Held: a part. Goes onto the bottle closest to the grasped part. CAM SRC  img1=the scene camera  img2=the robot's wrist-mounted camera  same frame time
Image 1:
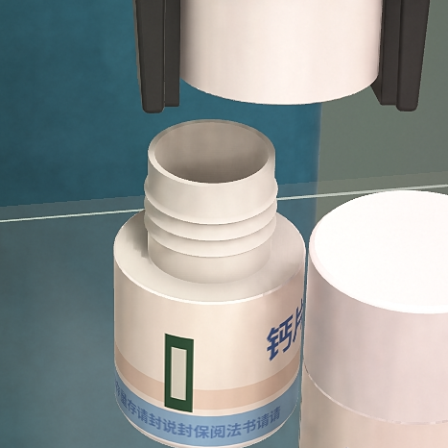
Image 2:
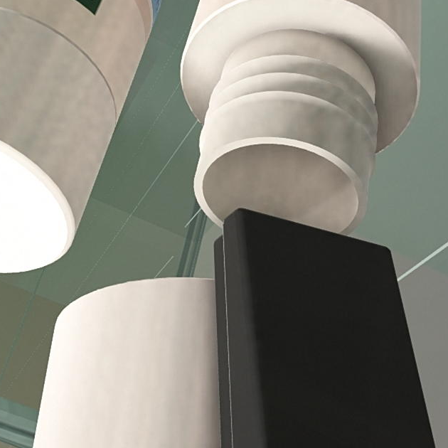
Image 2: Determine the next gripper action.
Swing the part's back end 7.9° left and 5.0° to the near side, pivoting on its leading end. Move the part 7 mm right and 10 mm to the near side. Then push it straight on.
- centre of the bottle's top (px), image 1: (211, 152)
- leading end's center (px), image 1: (276, 68)
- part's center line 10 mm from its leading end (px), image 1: (277, 20)
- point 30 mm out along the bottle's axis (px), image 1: (214, 22)
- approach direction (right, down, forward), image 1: [0.01, 0.83, 0.56]
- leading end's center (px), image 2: (198, 342)
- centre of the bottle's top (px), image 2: (279, 197)
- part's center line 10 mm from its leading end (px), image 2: (193, 411)
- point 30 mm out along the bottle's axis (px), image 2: (248, 382)
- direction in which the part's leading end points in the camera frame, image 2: [0.04, -0.82, 0.57]
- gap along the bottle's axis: 21 mm
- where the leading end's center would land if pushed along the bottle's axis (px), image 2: (223, 227)
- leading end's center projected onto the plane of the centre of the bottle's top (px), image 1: (272, 156)
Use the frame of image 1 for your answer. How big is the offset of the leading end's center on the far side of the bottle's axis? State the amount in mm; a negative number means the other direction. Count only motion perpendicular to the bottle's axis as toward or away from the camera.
-1
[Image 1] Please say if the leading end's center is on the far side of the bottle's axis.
no
